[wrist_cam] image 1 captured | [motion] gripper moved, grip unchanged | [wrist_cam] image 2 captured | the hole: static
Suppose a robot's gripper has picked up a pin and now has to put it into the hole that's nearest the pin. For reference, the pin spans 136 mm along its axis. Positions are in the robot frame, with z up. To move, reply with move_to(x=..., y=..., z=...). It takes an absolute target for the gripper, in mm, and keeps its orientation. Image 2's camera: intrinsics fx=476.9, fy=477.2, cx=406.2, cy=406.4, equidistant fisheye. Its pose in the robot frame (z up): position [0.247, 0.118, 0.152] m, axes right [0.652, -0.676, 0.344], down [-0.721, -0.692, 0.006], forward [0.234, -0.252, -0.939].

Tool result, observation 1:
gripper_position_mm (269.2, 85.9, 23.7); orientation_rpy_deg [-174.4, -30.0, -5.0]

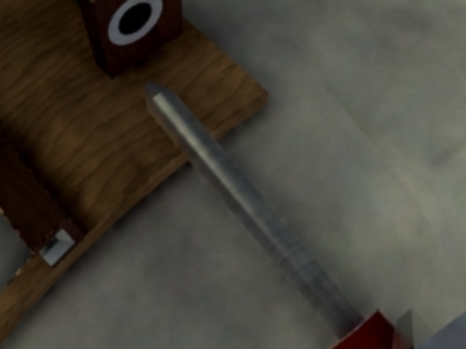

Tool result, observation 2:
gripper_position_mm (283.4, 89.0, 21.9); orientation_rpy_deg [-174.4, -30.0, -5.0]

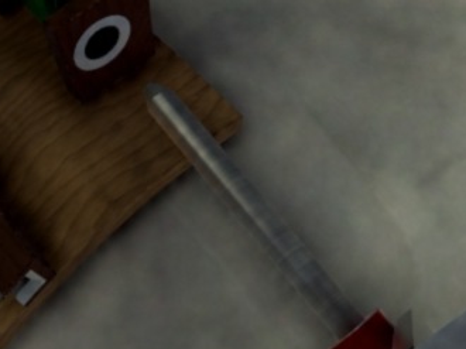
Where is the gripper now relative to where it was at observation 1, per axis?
(14.2, 3.1, -1.8)
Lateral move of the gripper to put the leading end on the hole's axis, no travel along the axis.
move_to(x=283.4, y=89.0, z=21.2)
